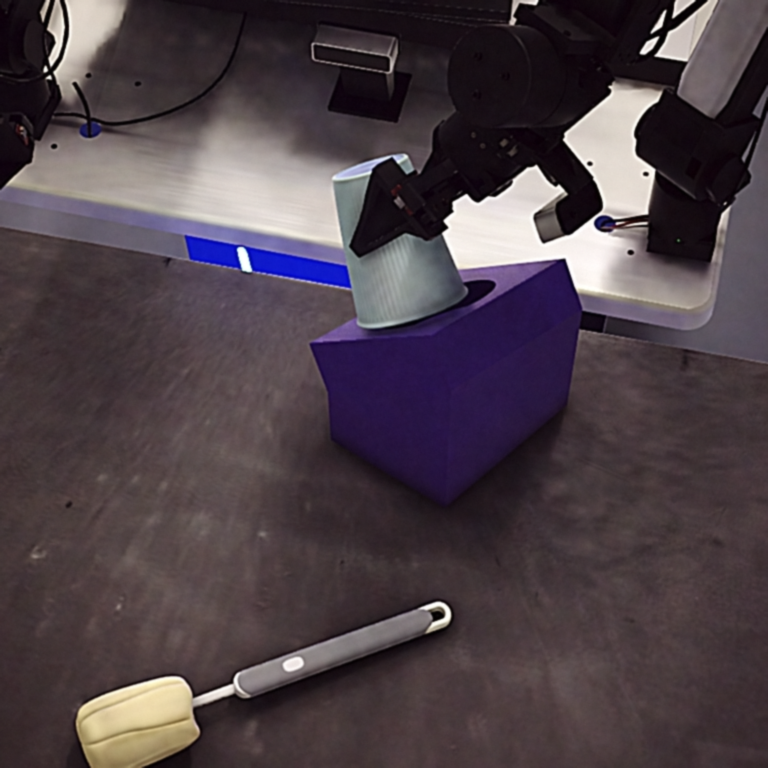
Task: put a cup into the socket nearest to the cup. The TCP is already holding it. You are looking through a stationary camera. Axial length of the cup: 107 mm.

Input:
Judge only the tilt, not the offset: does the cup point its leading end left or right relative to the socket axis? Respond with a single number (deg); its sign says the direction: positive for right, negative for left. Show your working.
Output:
Leading end at [413, 307]
50 mm back along its center line: [393, 242]
If it were straight, that would be at [389, 243]
The difference has a component of 3.5 px right
At about 1.41 px/mm, that's 3.5 / 1.41 = 2.5 mm
Its rear end leans asin(2.5 / 50) = 3° that way, so its leading end points left
So: -3
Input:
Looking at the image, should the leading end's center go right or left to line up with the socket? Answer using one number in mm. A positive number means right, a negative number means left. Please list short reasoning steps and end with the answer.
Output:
Leading end at [413, 307], socket at [437, 303]
Gap along the axis ≈ 3.7 mm
Pushed straight in, it lands at [415, 312]
Its miss has a component of 23.8 px left
Scale that way ≈ 1.39 px/mm
Offset = 23.8 / 1.39 = 17.1 mm
So: 17.1
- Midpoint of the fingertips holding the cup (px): [377, 235]
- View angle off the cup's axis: 77 deg
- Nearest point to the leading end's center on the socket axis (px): [435, 298]
